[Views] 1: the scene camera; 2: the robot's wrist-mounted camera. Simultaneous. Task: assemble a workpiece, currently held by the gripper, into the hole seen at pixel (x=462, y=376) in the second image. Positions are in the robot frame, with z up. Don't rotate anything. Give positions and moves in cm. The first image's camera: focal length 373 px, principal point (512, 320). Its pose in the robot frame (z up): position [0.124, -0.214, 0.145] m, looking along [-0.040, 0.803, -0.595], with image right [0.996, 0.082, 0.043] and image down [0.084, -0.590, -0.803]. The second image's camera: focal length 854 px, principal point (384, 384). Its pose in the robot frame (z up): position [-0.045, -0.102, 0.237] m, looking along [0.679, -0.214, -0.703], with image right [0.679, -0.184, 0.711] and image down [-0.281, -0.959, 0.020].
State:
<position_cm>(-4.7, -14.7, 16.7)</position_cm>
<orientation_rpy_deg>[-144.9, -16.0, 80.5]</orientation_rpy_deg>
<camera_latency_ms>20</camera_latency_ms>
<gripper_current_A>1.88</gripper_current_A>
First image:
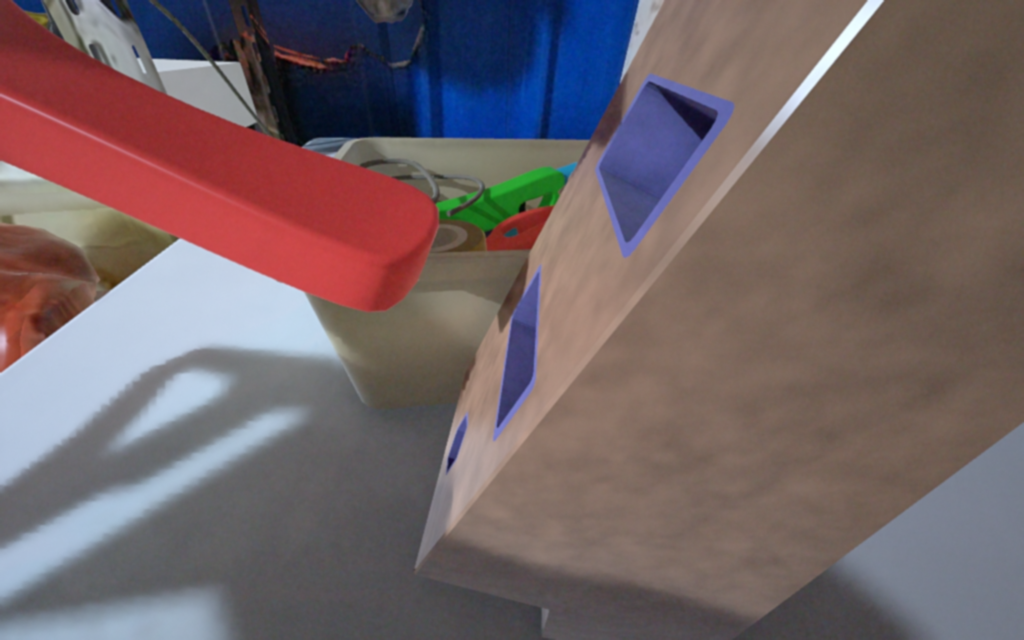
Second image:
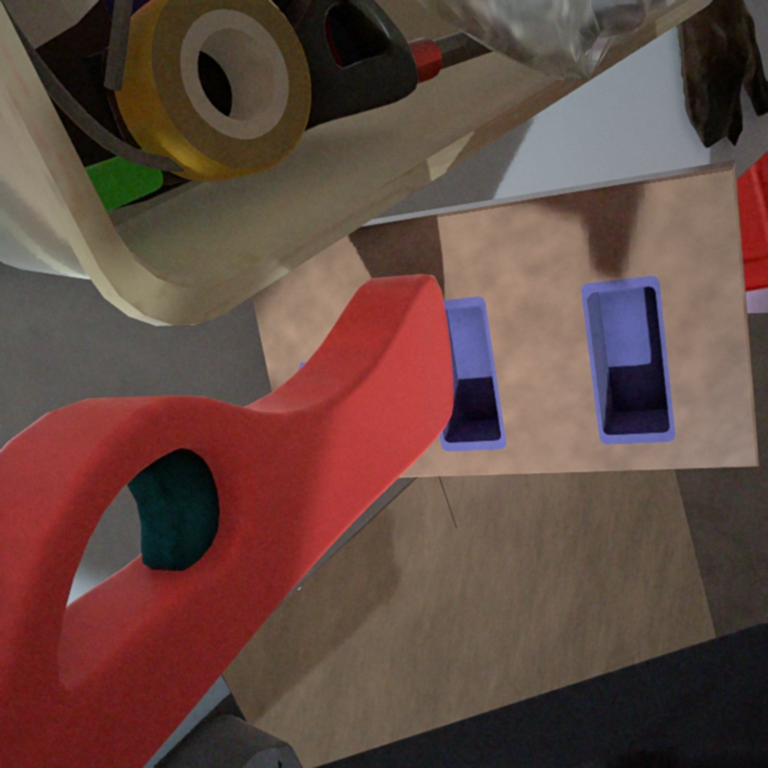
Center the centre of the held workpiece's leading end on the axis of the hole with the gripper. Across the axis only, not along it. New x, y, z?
(-4.7, -16.2, 16.7)

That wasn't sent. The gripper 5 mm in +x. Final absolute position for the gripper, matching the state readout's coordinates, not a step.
(-4.2, -14.7, 16.7)
